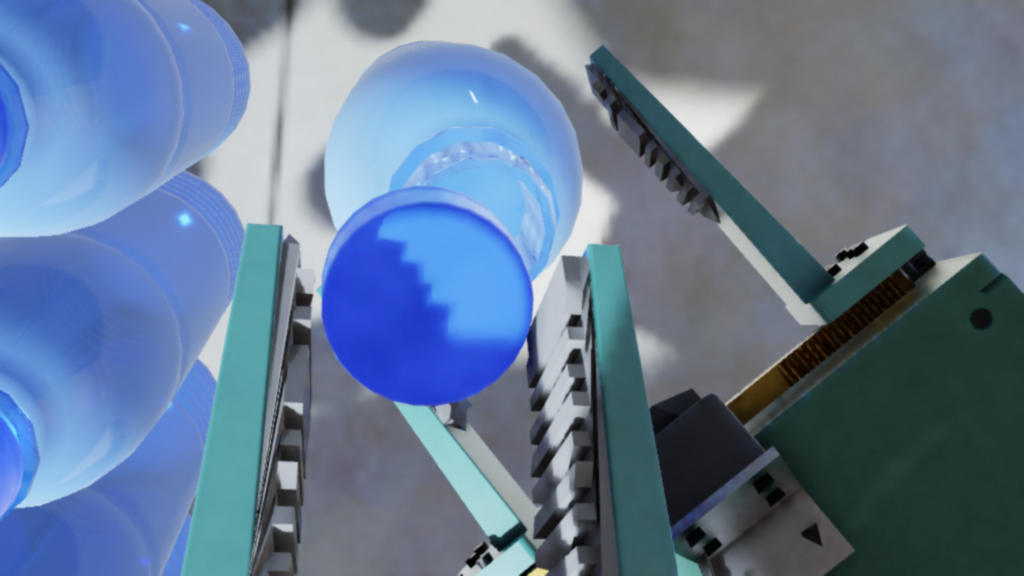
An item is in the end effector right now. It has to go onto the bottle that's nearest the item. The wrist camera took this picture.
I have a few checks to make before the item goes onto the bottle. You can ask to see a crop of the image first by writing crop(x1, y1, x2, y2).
crop(220, 120, 620, 520)
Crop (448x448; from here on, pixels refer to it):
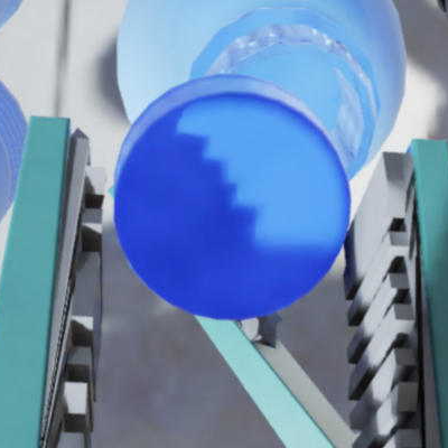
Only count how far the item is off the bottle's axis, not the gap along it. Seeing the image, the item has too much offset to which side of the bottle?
The left
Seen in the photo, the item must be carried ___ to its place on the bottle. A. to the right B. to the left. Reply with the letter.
A
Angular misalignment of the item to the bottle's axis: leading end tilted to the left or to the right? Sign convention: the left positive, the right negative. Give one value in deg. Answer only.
1.2
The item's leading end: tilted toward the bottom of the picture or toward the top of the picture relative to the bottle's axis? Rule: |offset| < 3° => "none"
none
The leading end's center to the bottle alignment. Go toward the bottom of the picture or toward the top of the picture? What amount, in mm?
Up, 4.2 mm
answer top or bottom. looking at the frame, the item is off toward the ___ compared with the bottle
bottom
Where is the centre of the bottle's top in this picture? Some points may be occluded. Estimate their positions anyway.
[292, 126]
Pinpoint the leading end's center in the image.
[228, 185]
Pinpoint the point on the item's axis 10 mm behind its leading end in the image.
[233, 204]
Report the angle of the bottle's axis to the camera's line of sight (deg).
12.8°
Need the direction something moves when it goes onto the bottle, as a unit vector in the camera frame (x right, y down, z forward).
[-0.13, -0.26, 0.96]
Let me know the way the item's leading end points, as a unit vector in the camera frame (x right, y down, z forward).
[-0.15, -0.24, 0.96]
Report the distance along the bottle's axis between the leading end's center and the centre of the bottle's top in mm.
Can't tell exactly when looking along the axis: about 3 to 19 mm. A look from the side would help.
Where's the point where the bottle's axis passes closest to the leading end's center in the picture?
[304, 151]
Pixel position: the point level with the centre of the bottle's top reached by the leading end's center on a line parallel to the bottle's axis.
[224, 156]
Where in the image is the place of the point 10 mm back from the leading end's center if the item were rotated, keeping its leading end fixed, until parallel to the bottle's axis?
[231, 206]
